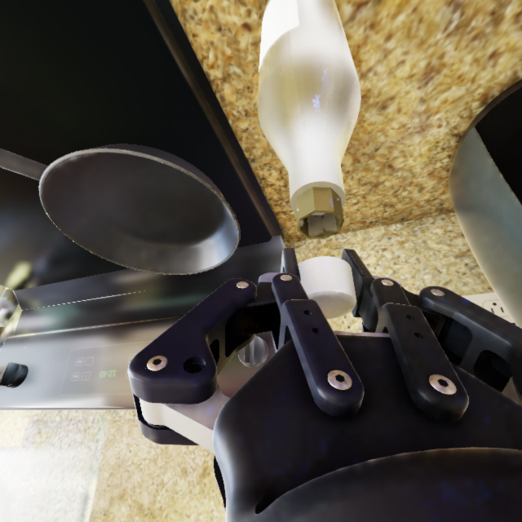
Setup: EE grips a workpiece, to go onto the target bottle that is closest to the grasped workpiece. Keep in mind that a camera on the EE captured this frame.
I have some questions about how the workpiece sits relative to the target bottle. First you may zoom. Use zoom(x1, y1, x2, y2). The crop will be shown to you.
zoom(250, 190, 430, 370)
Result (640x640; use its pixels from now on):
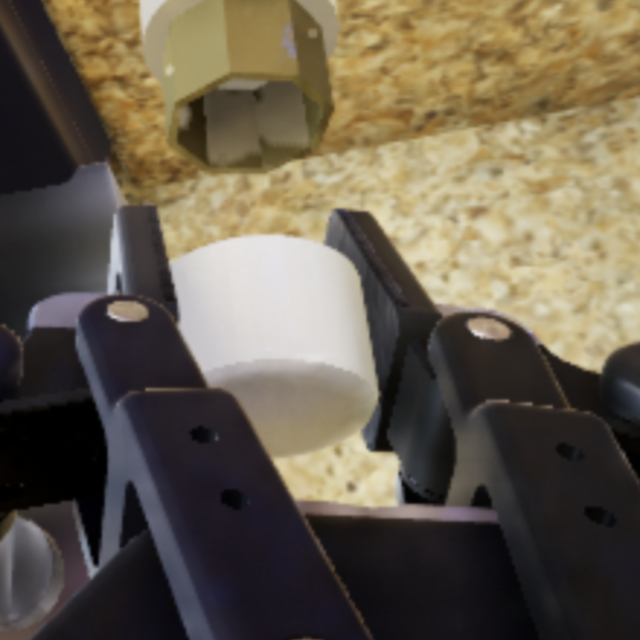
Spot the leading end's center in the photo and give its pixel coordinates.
(253, 297)
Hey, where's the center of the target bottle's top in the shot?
(248, 126)
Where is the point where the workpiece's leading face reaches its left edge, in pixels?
(150, 307)
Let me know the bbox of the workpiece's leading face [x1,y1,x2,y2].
[150, 235, 361, 350]
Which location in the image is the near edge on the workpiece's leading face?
(246, 236)
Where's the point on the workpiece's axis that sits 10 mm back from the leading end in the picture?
(260, 355)
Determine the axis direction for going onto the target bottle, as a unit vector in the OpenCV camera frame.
[0.03, -0.84, 0.53]
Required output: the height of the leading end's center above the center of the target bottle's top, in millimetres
22.8 mm
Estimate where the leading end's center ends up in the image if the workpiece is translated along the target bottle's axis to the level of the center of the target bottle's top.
(241, 175)
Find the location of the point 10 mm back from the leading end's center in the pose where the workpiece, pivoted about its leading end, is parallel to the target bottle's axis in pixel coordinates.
(259, 357)
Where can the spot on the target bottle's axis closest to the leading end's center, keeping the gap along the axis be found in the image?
(261, 253)
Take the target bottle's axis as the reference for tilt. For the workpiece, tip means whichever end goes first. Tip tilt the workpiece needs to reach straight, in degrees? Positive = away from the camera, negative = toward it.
-3.9°
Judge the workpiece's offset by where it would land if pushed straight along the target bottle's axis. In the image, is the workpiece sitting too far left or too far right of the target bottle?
Left
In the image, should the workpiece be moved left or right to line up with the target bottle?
Right
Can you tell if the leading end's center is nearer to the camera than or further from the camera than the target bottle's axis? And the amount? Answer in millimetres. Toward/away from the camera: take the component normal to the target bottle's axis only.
Further, 12.1 mm
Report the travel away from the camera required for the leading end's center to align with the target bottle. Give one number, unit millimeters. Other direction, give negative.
-12.1
